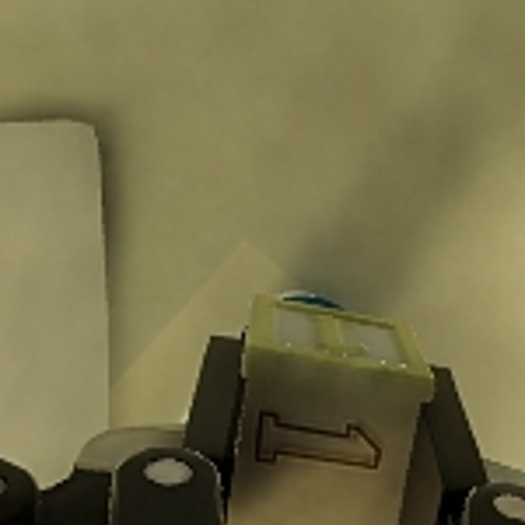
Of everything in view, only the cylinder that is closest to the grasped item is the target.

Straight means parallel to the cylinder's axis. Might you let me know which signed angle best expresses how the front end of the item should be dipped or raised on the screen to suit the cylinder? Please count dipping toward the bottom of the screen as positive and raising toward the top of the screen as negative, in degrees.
+13°
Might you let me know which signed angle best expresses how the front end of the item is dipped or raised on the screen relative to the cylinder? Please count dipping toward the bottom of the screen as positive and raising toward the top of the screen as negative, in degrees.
-13°
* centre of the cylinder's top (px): (302, 361)
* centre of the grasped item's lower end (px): (317, 385)
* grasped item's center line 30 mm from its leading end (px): (325, 452)
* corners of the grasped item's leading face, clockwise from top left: (253, 292), (411, 320), (377, 472), (223, 451)
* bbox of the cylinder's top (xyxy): [236, 296, 368, 427]
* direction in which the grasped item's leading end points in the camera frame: [-0.15, -0.24, 0.96]
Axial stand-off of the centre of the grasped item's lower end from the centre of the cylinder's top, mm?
Unclear from nearly end-on: probably 16 to 36 mm. A side view would help.
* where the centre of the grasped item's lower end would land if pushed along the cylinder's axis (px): (311, 370)
